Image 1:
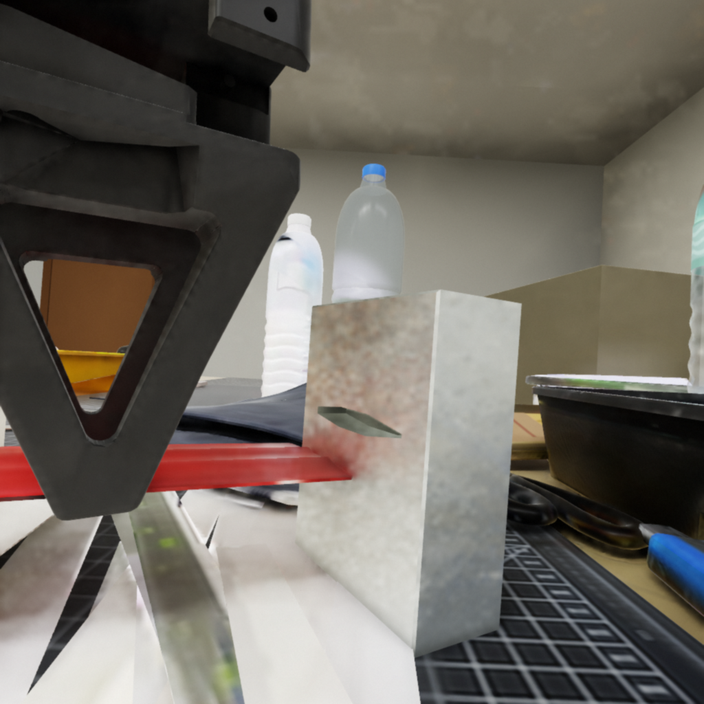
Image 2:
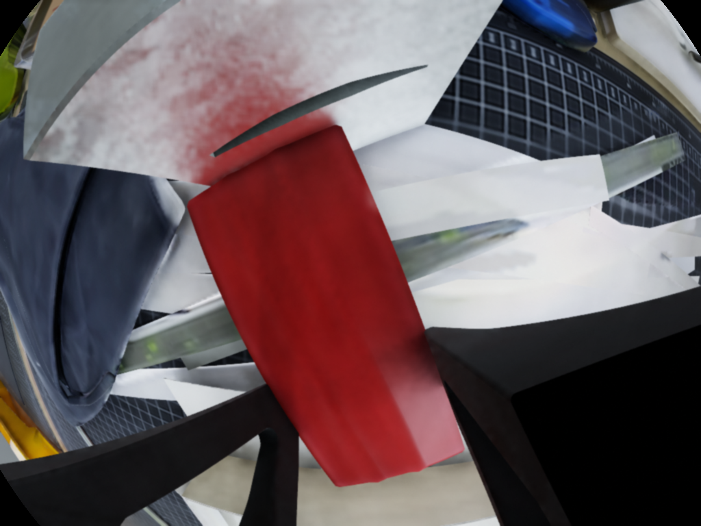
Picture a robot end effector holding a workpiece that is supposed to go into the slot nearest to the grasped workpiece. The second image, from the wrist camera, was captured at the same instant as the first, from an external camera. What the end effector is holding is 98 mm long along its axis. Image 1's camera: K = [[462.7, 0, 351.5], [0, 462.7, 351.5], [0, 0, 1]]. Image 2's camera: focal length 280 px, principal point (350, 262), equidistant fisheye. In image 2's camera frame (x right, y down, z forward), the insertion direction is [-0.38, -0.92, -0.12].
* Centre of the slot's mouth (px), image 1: (353, 421)
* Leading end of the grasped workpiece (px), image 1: (318, 459)
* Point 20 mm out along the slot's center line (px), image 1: (285, 421)
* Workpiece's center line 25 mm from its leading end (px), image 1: (239, 462)
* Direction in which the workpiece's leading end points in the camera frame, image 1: [0.85, 0.09, 0.51]
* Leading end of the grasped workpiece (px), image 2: (256, 162)
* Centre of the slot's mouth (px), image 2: (316, 102)
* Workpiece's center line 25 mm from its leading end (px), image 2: (295, 259)
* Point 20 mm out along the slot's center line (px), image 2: (359, 201)
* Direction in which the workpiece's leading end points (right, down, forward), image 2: [-0.39, -0.92, -0.10]
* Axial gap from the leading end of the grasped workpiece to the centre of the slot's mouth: 0.3 mm
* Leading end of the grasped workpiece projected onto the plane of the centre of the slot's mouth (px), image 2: (255, 161)
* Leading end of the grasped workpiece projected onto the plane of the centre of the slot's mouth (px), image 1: (319, 459)
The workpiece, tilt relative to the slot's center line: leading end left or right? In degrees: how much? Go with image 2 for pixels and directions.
0 deg
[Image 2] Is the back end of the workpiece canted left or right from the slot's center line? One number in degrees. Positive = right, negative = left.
0
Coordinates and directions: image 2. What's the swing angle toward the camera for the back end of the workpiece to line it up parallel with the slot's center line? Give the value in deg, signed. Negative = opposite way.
-1
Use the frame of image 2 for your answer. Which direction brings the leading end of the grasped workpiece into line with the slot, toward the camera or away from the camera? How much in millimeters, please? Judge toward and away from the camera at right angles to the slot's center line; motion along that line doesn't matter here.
17.7 mm toward
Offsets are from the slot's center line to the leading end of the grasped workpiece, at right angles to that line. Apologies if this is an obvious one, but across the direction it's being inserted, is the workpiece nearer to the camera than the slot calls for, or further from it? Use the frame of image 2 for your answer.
further
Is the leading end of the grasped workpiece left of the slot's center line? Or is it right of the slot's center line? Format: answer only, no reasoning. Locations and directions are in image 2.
Left
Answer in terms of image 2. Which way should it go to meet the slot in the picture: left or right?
Right
